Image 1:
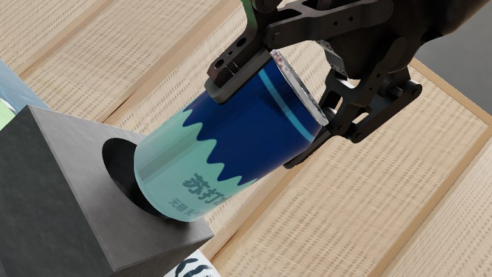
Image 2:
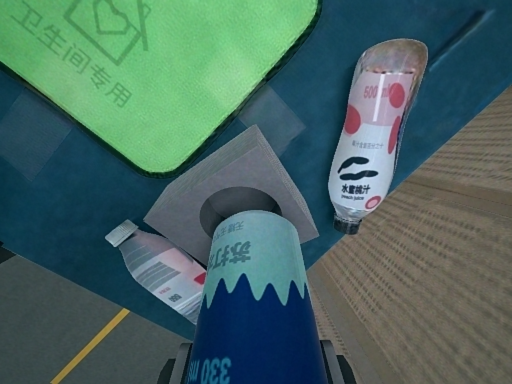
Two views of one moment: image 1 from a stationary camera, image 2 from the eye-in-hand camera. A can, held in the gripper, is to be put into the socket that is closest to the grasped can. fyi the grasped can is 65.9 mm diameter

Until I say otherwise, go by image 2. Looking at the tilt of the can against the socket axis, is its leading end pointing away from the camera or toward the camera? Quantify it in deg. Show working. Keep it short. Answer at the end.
If it were straight, the can would be seen about 46° from end-on
It's seen about 55° from end-on
Its tail end leans 55 - 46 = 9° away from the camera, so its leading end points toward the camera
Final answer: toward, 9 degrees
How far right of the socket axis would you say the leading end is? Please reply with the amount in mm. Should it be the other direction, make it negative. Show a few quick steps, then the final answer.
Leading end at (255, 230), socket at (241, 221)
Gap along the axis ≈ 6.1 mm
Pushed straight in, it lands at (255, 225)
Its miss has a component of 14.3 px right
Scale that way ≈ 1.19 px/mm
Offset = 14.3 / 1.19 = 12.0 mm
Final answer: +12.0
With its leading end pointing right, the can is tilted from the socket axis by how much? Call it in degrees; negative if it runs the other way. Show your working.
Leading end at (255, 230)
50 mm back along its center line: (256, 298)
If it were straight, that would be at (257, 292)
The difference has a component of 0.8 px left
At about 1.64 px/mm, that's 0.8 / 1.64 = 0.5 mm
Its tail end leans asin(0.5 / 50) = 1° that way, so its leading end points right
Final answer: +1
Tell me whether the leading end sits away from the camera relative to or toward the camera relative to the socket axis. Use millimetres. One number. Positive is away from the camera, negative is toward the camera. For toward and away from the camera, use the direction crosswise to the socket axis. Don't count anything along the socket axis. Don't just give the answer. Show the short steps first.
Image 2: leading end at (255, 230), socket at (241, 221)
Image 1: leading end at (164, 184), socket at (144, 176)
Let g be the gap along the axis, d the offset away from image 2's camera, and s the offset to the right in image 2
s ≈ 12.0 mm
In image 2 it looks 7.3 mm out along the axis: 0.69 g + 0.73 d - 0.04 s = 7.3
In image 1 it looks 6.2 mm out along the axis: 0.9 g - 0.38 d + 0.22 s = 6.2
Solving: g = 6.0 mm, d = 4.9 mm
Final answer: +4.9
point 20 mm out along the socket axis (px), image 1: (165, 158)
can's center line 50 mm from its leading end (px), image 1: (219, 144)
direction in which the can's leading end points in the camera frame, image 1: [-0.79, 0.55, 0.28]
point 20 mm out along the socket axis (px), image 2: (240, 239)
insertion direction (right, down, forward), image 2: [-0.02, -0.56, 0.83]
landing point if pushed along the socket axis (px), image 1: (157, 189)
